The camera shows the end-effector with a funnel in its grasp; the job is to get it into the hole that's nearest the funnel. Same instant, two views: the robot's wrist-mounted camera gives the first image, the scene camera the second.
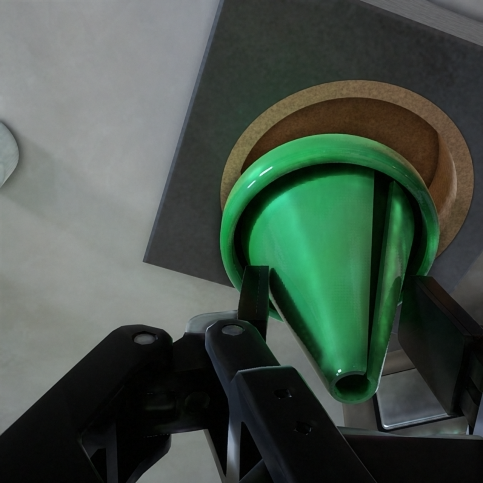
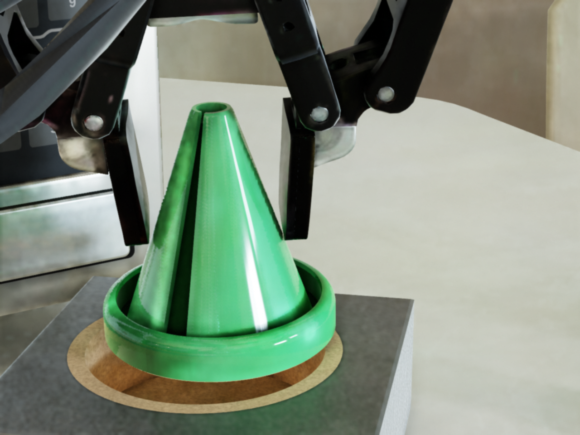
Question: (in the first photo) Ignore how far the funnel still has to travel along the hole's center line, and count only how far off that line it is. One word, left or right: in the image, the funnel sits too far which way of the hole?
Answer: left
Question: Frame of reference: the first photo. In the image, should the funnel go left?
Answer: No
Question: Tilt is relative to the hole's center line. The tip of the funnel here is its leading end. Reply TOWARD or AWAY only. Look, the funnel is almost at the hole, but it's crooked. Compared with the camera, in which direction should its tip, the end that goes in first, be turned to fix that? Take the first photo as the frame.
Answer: TOWARD
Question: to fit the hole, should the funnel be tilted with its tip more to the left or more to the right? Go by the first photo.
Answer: right
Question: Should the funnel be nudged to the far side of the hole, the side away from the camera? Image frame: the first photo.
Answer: No
